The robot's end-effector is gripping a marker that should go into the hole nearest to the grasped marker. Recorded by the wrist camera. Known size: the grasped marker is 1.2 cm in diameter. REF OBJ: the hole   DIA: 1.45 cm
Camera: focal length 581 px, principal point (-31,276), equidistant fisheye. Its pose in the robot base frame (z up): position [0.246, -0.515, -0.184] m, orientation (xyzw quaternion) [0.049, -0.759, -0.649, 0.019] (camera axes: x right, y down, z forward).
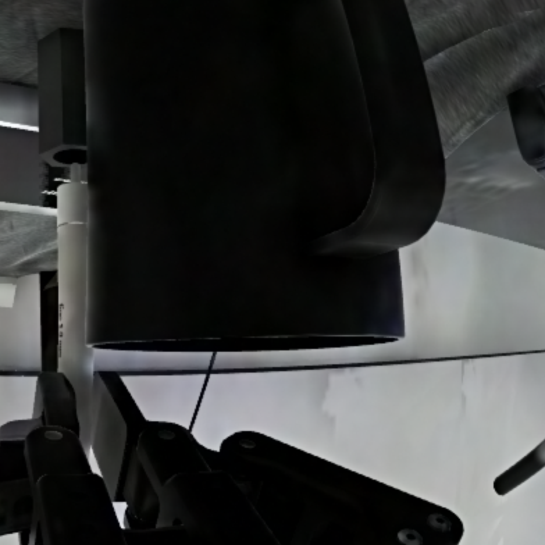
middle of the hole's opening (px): (74,157)
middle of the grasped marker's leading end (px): (75,162)
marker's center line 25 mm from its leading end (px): (76,237)
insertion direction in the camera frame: [0.03, -0.99, 0.16]
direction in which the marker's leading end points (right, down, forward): [0.03, -0.99, 0.17]
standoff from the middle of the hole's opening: 3.0 mm
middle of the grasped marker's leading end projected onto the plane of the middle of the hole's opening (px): (75,154)
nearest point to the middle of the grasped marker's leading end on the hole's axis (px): (74,165)

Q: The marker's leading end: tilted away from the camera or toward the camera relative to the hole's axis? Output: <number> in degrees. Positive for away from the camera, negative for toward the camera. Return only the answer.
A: 1

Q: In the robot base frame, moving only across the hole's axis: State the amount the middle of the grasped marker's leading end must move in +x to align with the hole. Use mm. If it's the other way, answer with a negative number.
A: -0.6

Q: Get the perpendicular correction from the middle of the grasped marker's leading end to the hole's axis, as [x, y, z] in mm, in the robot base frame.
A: [-0.6, 2.7, 0.0]

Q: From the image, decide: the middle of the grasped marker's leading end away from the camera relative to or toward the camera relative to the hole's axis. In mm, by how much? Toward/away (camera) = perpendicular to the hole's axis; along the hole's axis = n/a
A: 2.8 mm toward
